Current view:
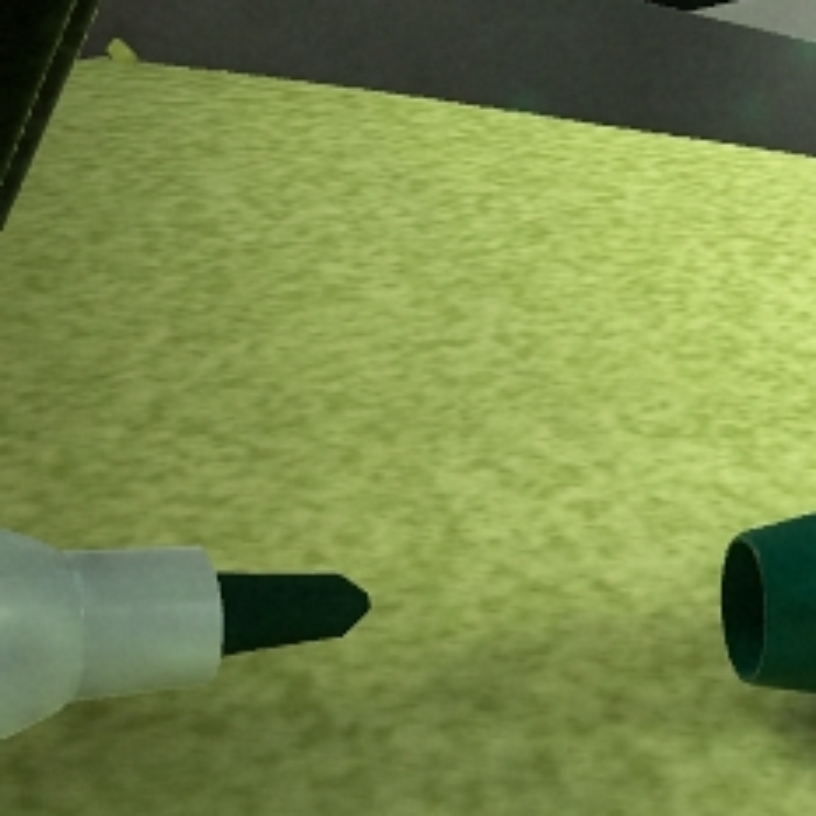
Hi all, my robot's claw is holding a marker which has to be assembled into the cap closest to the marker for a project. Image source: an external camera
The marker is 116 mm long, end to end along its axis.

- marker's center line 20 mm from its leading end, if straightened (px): (72, 621)
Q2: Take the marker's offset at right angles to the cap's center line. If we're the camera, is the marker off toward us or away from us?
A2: away from us
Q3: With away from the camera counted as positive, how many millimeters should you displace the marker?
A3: -1.7 mm
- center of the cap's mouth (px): (743, 609)
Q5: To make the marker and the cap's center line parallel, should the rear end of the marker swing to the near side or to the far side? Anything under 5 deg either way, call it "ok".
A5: far side
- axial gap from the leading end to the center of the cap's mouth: 28.5 mm
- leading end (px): (366, 602)
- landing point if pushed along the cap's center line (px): (735, 579)
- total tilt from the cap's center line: 11 deg
